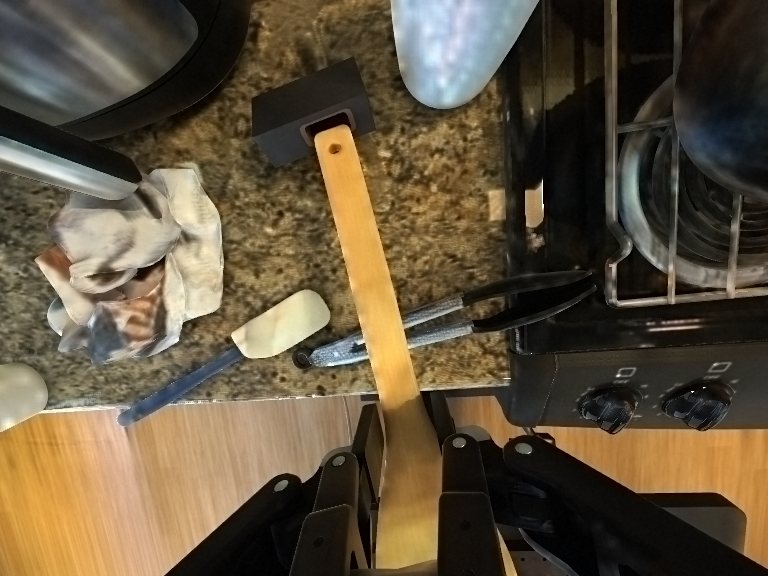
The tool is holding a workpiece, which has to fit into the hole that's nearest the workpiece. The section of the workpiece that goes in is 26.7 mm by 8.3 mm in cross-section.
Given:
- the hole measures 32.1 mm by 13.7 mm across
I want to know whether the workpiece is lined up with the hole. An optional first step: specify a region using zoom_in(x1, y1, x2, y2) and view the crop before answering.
zoom_in(260, 70, 420, 230)
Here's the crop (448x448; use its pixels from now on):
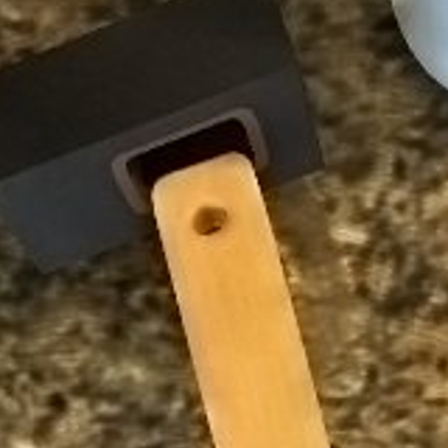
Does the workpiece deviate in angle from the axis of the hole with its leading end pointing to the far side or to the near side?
near side
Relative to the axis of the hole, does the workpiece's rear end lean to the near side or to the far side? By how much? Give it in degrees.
9 degrees to the far side
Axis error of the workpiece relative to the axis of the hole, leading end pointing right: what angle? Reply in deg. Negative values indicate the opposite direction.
-1
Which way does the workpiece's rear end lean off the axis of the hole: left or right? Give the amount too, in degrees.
1 degree right
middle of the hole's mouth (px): (191, 163)
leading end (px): (200, 173)
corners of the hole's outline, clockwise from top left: (120, 160), (240, 114), (258, 166), (146, 209)
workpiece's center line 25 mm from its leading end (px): (220, 251)
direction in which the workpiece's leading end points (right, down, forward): [-0.25, -0.93, 0.27]
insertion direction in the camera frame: [-0.23, -0.87, 0.43]
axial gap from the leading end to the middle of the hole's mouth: 4.2 mm
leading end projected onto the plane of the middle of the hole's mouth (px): (198, 163)
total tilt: 9 degrees
